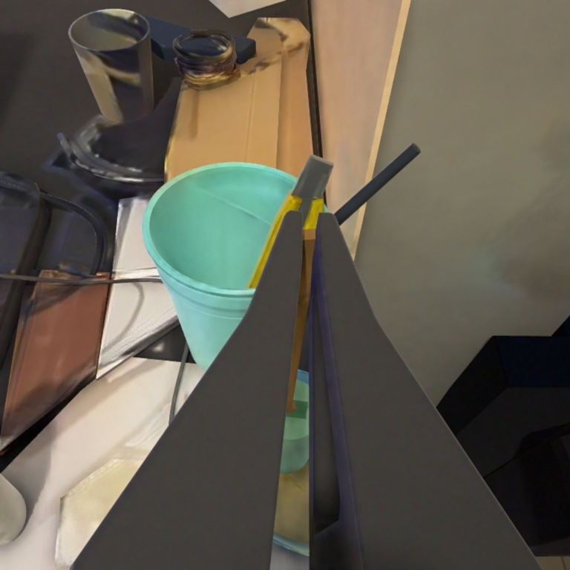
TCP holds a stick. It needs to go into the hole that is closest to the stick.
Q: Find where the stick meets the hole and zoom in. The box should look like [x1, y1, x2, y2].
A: [220, 380, 320, 480]
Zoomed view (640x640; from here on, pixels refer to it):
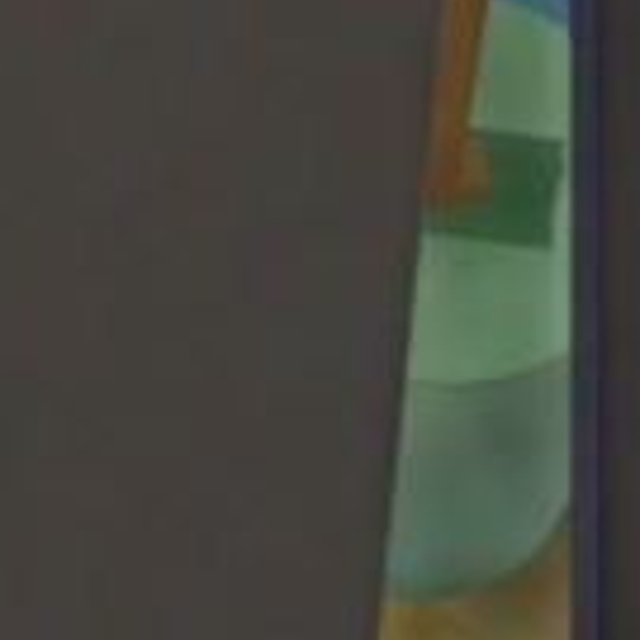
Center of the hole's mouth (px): [451, 181]
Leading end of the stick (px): [407, 191]
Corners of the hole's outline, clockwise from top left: [349, 111], [566, 139], [555, 251], [334, 222]
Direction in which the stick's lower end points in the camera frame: [-0.04, 0.55, 0.83]
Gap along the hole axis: 11 mm
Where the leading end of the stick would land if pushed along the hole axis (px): [400, 251]
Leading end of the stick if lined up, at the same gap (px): [460, 118]

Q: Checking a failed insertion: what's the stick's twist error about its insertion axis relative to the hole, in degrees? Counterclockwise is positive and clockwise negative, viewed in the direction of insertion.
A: 15°

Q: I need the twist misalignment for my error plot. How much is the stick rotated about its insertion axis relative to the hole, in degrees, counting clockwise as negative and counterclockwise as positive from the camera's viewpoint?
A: 15°

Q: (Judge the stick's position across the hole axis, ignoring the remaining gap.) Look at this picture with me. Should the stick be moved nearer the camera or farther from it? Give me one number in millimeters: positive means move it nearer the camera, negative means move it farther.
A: -5 mm

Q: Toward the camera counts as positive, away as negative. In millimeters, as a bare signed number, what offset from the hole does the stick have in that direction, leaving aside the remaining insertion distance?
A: 5

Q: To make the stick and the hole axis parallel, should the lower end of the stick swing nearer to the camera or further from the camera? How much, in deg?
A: 1 deg nearer

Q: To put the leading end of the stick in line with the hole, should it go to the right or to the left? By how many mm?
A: 3 mm right

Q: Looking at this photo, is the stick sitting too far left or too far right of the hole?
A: It's sitting too far left.
